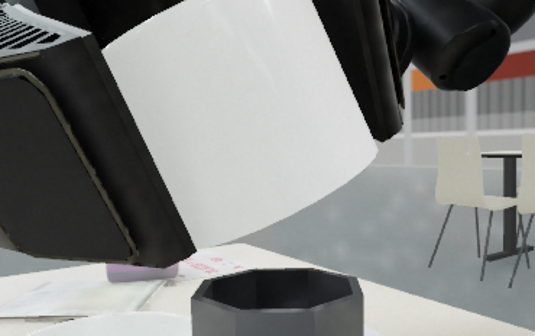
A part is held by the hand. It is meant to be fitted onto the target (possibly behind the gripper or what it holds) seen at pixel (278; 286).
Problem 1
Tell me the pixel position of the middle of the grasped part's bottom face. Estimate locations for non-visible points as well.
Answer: (278, 193)

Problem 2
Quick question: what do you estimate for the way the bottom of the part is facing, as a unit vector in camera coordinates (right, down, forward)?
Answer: [0.43, 0.88, 0.22]

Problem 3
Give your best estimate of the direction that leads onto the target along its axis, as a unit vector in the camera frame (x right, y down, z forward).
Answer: [0.01, 0.99, 0.10]

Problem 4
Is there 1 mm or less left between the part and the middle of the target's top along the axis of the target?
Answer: No

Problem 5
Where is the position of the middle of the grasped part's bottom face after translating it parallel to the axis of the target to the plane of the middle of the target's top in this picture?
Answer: (280, 286)

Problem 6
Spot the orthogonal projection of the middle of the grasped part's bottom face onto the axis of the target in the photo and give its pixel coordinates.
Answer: (277, 193)

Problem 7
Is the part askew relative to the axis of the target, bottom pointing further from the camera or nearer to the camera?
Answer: Further

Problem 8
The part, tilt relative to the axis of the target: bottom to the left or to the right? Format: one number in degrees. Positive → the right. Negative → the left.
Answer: 25

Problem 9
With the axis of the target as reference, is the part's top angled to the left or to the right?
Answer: Left

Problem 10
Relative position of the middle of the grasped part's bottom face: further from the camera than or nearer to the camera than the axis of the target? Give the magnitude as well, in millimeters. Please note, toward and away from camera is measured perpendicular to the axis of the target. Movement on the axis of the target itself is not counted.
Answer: 0 mm

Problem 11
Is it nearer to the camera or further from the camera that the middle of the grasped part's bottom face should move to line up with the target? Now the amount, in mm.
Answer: 0 mm
